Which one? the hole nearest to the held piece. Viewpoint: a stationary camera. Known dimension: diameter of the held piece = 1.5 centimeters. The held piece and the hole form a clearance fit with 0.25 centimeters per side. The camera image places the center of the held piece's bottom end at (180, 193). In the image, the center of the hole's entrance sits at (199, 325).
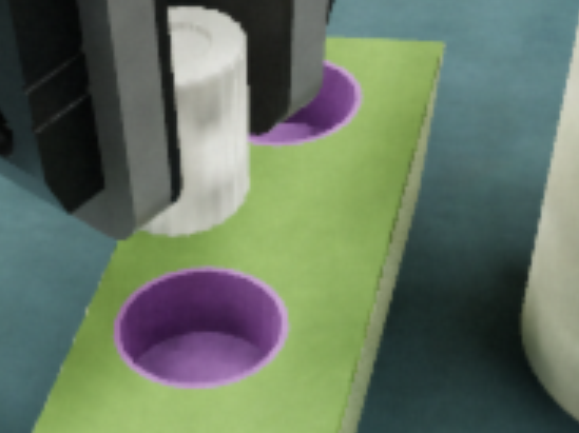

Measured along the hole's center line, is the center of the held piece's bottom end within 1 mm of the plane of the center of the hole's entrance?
no

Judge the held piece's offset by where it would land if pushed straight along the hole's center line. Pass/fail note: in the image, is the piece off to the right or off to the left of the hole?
Off to the left

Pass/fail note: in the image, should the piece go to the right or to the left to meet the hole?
To the right

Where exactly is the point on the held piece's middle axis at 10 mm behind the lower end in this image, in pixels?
(177, 114)

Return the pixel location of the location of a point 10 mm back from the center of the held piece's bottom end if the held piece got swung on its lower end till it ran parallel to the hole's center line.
(177, 113)

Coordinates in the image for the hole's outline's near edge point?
(201, 384)

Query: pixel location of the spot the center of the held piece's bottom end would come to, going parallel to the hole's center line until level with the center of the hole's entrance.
(183, 321)

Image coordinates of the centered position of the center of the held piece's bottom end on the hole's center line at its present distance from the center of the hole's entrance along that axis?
(197, 196)

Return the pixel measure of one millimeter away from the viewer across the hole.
5.6

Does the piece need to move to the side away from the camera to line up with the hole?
No

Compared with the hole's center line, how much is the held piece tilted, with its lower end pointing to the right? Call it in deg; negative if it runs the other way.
0

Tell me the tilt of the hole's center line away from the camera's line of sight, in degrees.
47

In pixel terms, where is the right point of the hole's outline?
(282, 320)

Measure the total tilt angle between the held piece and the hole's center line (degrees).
1
